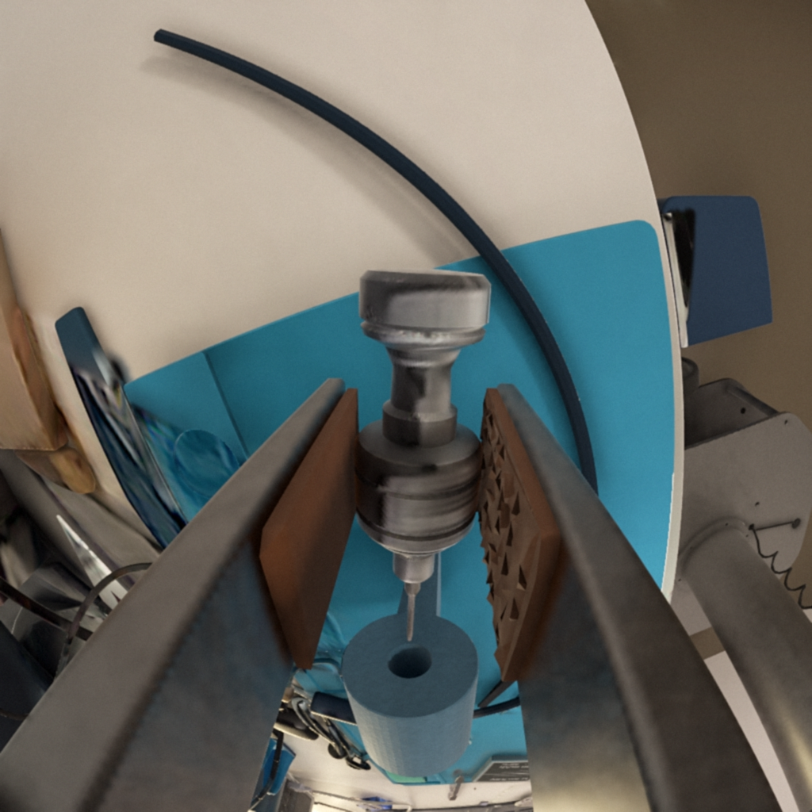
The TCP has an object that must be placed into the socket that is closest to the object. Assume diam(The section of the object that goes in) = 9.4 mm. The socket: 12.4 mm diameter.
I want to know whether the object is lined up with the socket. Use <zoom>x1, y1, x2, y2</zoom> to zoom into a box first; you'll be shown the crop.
<zoom>320, 530, 480, 690</zoom>
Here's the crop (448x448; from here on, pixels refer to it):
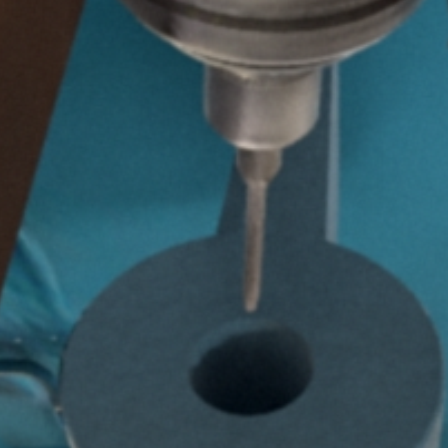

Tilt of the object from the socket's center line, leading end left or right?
Left

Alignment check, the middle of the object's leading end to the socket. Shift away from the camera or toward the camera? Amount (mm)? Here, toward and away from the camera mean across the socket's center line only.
Toward, 3.4 mm

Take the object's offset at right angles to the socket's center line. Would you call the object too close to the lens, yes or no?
No
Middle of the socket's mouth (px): x=250, y=365
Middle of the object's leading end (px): x=250, y=309
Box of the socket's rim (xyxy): [187, 318, 314, 416]
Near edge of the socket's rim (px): x=255, y=416
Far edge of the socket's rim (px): x=246, y=318
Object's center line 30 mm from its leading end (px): x=262, y=86
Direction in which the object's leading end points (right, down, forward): [-0.03, 0.94, 0.35]
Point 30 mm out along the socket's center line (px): x=232, y=160
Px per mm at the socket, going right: 10.3
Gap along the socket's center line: 5.1 mm
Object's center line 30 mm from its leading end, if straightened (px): x=231, y=87
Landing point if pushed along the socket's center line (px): x=252, y=339
